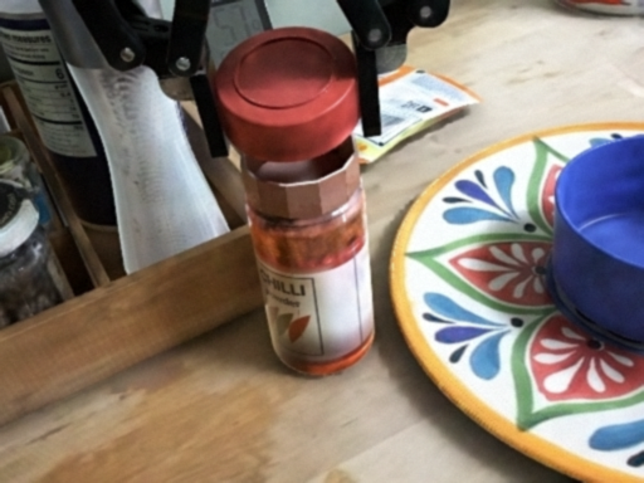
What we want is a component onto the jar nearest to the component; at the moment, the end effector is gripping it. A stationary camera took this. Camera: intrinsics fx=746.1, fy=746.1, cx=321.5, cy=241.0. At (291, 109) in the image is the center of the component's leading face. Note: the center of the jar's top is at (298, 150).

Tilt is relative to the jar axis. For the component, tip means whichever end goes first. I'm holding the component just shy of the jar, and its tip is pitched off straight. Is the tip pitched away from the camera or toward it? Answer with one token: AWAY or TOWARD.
AWAY

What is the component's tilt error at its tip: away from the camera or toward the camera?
The tip is off by 14° away from the camera.

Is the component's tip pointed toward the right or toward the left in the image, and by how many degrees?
Toward the right, 2°

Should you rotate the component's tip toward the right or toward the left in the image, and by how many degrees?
Toward the left, 2°

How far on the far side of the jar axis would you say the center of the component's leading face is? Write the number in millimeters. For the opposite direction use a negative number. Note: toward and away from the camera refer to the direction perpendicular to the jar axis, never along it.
0.7

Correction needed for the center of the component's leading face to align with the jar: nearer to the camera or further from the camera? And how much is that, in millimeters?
nearer, 0.7 mm

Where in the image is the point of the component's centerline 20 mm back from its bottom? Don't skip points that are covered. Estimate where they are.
(284, 71)

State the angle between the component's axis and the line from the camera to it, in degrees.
46 deg

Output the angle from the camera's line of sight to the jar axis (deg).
57 deg

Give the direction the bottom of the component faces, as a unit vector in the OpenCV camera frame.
[0.10, 0.58, 0.81]

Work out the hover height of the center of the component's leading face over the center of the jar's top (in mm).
18.8 mm
